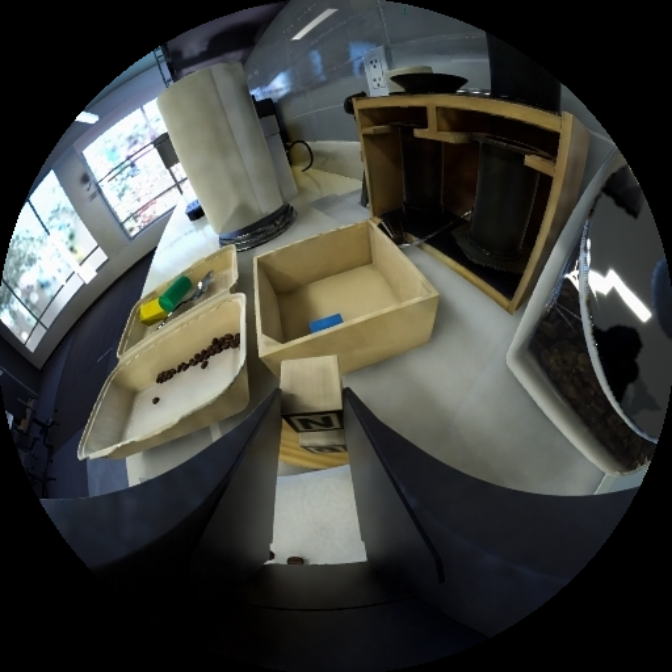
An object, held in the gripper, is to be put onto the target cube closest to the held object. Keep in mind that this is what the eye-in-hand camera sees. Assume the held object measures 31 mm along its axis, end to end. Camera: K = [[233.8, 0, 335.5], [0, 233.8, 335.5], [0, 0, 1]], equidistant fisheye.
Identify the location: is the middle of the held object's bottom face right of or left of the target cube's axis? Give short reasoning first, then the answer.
Leading end at (320,407), target cube at (321,423)
Gap along the axis ≈ 13.3 mm
Pushed straight on, it lands at (325,413)
Its miss has a component of 3.8 px right
Scale that way ≈ 1.56 px/mm
Offset = 3.8 / 1.56 = 2.4 mm
Answer: right
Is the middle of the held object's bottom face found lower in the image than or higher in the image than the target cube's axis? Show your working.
Leading end at (320,407), target cube at (321,423)
Gap along the axis ≈ 13.3 mm
Pushed straight on, it lands at (325,413)
Its miss has a component of 9.7 px up in the image
Scale that way ≈ 1.51 px/mm
Offset = 9.7 / 1.51 = 6.4 mm
Answer: higher
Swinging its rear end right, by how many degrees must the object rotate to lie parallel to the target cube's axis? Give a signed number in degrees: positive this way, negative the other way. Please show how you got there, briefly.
Leading end at (320,407)
30 mm back along its center line: (310,383)
If it were straight, that would be at (304,387)
The difference has a component of 5.7 px right
At about 2.04 px/mm, that's 5.7 / 2.04 = 2.8 mm
Its rear end leans asin(2.8 / 30) = 5° that way, so its leading end points left
Answer: -5
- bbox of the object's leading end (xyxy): [295, 382, 347, 433]
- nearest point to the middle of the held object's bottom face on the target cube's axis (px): (315,418)
